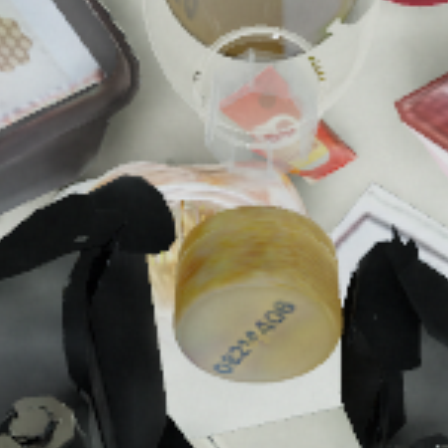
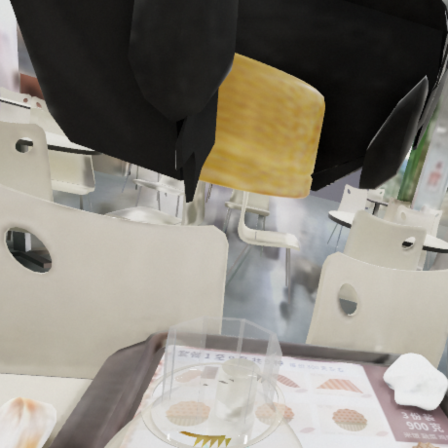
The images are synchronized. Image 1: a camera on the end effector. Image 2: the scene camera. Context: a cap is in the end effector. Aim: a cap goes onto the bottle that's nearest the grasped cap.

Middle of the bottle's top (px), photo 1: (260, 135)
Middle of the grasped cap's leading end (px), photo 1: (257, 264)
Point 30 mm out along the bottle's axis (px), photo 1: (258, 237)
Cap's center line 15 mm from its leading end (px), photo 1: (257, 328)
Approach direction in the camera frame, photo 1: [0.03, -0.76, 0.65]
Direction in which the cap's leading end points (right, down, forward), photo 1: [0.01, -0.76, 0.65]
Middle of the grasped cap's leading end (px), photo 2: (229, 175)
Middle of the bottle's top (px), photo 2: (227, 340)
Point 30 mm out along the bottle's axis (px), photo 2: (248, 196)
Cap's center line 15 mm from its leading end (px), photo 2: (241, 83)
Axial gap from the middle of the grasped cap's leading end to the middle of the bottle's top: 32.5 mm
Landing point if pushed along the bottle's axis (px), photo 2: (208, 333)
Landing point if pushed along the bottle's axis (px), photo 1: (259, 153)
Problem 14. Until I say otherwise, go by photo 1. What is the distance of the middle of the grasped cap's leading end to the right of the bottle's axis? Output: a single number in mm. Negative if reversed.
-0.2
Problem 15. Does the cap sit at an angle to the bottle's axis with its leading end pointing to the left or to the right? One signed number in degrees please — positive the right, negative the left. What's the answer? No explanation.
-1
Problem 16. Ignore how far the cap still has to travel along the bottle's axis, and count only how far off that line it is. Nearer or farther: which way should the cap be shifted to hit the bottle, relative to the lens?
Nearer
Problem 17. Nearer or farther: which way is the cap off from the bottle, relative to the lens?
Farther
